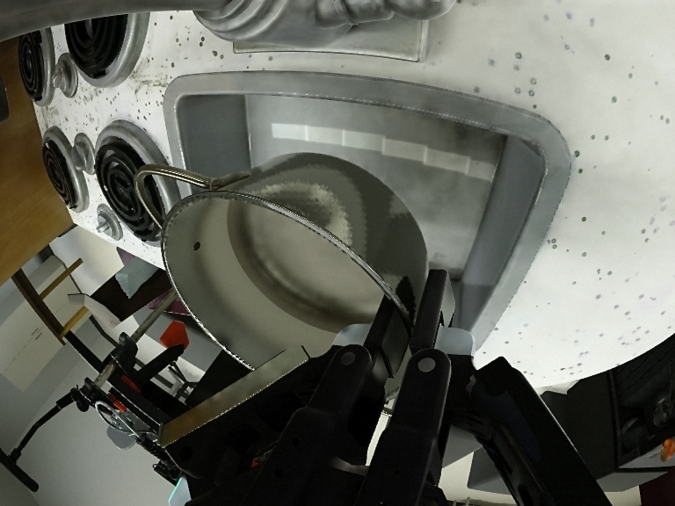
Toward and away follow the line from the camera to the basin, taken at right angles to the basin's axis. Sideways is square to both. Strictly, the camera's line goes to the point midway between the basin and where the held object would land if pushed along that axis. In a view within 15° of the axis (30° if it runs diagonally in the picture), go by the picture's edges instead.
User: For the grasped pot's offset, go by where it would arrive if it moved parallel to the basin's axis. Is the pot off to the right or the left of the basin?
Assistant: It's off to the right.

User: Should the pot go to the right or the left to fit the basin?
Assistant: It should go to the left.

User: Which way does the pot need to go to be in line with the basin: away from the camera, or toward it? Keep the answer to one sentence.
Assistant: It needs to go away from the camera.
